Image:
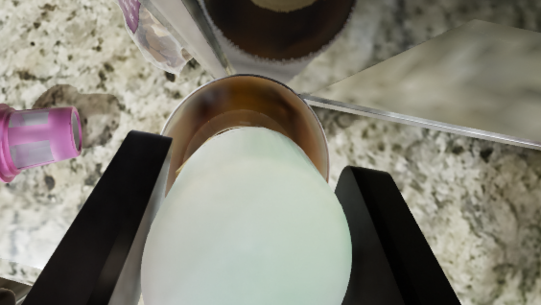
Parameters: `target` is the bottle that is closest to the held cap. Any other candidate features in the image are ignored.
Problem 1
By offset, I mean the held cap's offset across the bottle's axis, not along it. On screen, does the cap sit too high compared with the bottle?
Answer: No
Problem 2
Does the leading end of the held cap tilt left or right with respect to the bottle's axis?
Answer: Left
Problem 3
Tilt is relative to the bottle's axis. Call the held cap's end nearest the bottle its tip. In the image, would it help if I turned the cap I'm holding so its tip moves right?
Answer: Yes
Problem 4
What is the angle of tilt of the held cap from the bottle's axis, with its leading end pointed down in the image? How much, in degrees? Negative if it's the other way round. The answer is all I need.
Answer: -5.9
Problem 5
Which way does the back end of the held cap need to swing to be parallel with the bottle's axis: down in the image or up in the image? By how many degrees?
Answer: Up, 5.9°
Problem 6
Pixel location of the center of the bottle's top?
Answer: (231, 194)
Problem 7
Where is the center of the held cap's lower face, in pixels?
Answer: (247, 202)
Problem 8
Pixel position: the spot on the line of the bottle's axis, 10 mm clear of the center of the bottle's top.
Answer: (227, 204)
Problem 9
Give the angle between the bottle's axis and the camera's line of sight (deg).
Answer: 11.0°
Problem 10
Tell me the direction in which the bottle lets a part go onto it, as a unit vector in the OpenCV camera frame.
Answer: [-0.04, 0.17, 0.99]
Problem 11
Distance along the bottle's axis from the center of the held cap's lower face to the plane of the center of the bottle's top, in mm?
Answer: Unclear when looking along the axis: probably 1 to 12 mm. A side view would settle it.
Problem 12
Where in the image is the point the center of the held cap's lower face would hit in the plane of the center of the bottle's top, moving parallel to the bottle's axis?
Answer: (247, 198)
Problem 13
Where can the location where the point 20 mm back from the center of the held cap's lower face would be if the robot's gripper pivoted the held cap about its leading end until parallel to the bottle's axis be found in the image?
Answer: (243, 231)
